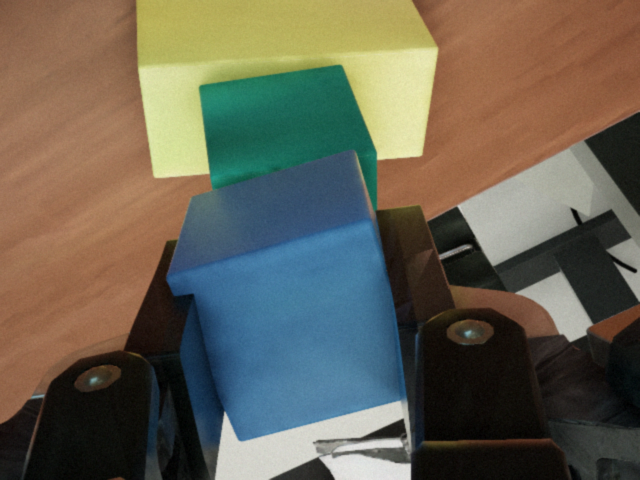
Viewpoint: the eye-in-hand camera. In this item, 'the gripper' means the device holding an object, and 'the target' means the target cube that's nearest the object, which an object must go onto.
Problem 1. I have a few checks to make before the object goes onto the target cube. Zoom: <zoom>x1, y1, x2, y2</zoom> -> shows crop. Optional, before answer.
<zoom>70, 90, 460, 480</zoom>
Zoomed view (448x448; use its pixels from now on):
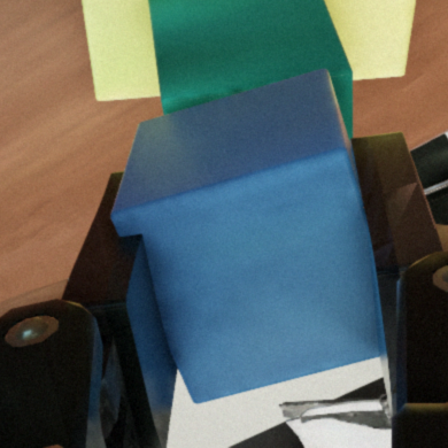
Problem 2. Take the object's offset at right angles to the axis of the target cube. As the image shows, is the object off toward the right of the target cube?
No
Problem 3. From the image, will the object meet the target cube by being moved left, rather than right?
No
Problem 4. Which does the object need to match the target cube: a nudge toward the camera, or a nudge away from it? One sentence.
It needs a nudge away from the camera.
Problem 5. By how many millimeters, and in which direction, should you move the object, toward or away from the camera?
2.3 mm away from the camera
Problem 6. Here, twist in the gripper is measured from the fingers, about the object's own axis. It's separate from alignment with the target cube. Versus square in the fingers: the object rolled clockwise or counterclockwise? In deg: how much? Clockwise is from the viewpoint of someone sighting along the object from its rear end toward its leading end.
9° counterclockwise
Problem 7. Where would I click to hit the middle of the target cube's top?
[265, 155]
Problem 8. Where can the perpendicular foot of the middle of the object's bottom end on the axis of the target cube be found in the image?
[274, 190]
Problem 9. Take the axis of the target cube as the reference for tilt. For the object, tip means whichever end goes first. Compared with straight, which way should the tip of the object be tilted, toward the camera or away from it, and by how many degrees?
Toward the camera, 19°
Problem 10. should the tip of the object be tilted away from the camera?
no
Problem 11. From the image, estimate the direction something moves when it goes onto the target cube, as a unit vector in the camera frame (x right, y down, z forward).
[-0.18, -0.67, 0.72]
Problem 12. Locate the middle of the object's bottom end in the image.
[262, 182]
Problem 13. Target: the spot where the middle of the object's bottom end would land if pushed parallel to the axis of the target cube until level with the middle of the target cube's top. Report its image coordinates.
[254, 147]
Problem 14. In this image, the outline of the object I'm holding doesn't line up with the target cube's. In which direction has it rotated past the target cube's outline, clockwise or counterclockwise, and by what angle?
Counterclockwise, 12°.
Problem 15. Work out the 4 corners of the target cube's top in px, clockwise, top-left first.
[159, 100], [354, 68], [355, 203], [186, 232]
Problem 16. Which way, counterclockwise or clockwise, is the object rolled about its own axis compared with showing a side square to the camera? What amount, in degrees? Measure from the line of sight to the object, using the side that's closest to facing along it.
17° counterclockwise
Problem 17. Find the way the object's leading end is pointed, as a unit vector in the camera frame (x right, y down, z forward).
[-0.03, -0.43, 0.90]
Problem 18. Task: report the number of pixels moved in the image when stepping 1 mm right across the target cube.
6.3
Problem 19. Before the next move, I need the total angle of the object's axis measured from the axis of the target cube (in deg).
20
